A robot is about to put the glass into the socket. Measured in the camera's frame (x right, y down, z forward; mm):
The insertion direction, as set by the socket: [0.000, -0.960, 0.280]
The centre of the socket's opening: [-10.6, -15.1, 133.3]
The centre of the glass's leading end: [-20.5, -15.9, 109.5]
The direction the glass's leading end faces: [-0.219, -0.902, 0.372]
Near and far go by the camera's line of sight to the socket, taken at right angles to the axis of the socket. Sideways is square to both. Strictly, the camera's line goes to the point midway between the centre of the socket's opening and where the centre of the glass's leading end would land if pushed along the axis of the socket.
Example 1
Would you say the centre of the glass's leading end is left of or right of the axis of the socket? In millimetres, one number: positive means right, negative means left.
-13.0

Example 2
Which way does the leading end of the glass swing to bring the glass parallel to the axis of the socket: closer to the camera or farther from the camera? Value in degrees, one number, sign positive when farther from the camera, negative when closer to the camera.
-8

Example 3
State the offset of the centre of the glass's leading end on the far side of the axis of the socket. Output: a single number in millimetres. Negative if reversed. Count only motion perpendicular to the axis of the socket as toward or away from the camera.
-21.5

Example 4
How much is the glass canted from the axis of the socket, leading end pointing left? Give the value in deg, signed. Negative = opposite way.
12
